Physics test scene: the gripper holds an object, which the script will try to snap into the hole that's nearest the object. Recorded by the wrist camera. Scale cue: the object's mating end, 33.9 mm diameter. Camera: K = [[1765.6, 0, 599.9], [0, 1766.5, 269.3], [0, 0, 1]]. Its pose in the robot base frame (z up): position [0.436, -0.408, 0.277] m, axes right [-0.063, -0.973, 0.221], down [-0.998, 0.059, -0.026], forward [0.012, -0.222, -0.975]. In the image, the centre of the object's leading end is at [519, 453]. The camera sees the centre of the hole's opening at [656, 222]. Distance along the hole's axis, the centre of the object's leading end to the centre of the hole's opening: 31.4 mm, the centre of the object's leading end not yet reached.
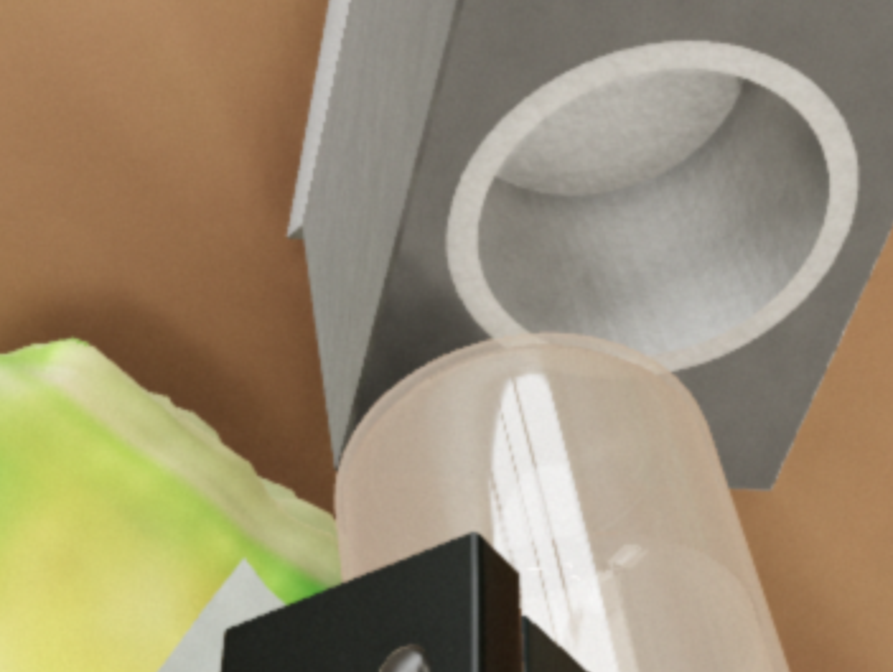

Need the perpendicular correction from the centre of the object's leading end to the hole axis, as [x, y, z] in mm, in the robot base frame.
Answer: [0.7, -20.2, 0.6]
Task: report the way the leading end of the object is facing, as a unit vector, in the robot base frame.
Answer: [0.66, -0.02, -0.75]
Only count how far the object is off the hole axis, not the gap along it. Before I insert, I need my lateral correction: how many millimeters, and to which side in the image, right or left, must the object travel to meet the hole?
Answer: 19.5 mm, right
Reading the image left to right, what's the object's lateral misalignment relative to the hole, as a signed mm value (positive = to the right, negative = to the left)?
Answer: -19.5 mm
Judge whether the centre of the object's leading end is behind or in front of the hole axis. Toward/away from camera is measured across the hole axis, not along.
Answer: In front
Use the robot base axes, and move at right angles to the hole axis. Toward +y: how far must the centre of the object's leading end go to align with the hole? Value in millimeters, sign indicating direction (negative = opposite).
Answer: -20.2
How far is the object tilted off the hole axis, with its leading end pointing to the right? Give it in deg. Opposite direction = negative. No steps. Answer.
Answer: 1
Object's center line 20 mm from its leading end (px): [558, 629]
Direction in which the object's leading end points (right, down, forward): [-0.19, -0.64, 0.74]
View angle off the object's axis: 47°
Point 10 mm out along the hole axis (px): [679, 282]
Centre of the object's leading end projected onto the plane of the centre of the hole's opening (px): [466, 239]
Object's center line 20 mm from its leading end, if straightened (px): [562, 626]
